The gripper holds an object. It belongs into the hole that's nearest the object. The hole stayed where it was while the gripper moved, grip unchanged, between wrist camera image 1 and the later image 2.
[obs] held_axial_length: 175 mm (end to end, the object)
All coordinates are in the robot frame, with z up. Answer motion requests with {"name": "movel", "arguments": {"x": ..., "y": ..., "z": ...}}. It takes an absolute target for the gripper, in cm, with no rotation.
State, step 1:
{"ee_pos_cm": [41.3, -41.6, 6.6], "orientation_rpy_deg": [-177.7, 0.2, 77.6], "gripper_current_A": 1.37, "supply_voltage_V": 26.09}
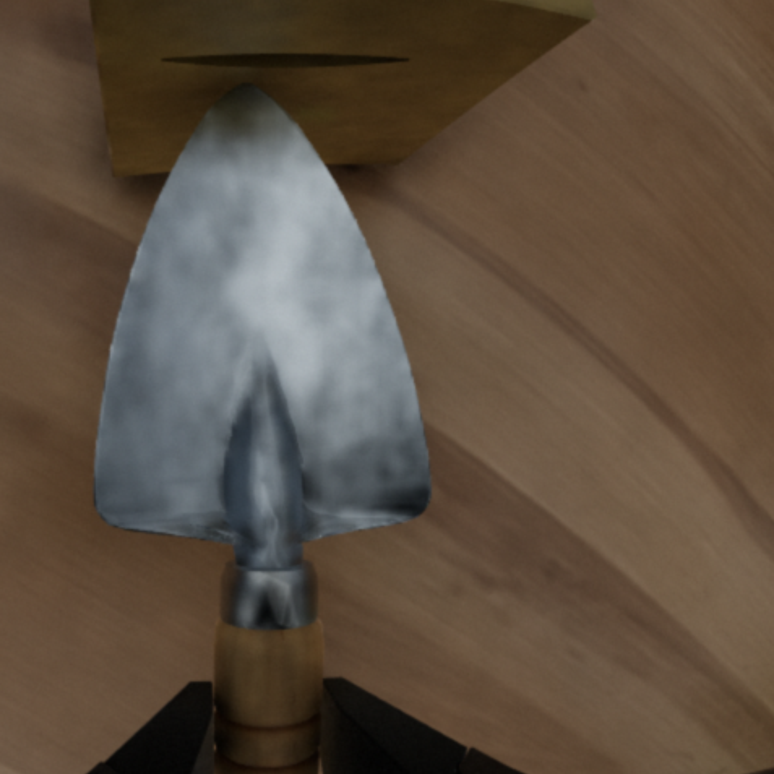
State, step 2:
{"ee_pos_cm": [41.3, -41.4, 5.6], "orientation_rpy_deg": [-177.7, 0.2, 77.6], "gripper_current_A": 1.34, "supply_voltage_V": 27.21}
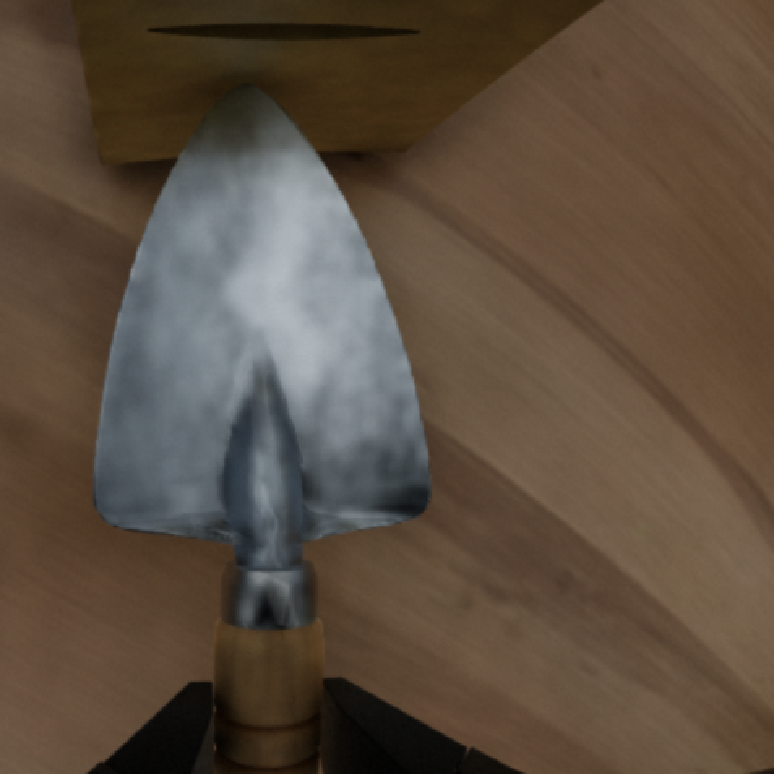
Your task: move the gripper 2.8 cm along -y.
{"name": "movel", "arguments": {"x": 41.3, "y": -44.2, "z": 5.6}}
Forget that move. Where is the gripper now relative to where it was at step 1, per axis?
[0.0, 0.2, -1.0]
